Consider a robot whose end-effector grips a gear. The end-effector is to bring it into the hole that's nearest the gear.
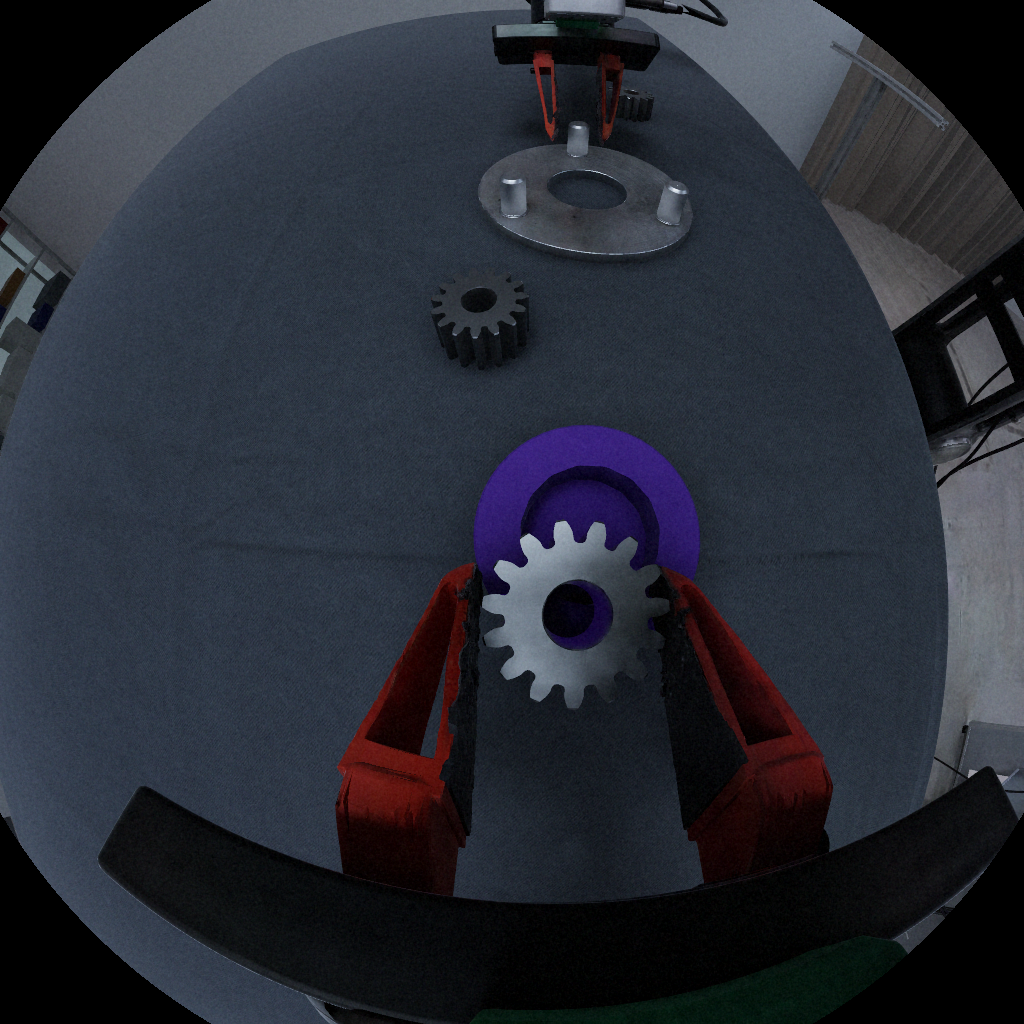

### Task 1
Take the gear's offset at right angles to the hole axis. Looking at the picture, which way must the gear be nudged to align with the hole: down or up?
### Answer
Up
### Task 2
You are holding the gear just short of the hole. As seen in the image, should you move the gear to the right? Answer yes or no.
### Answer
Yes
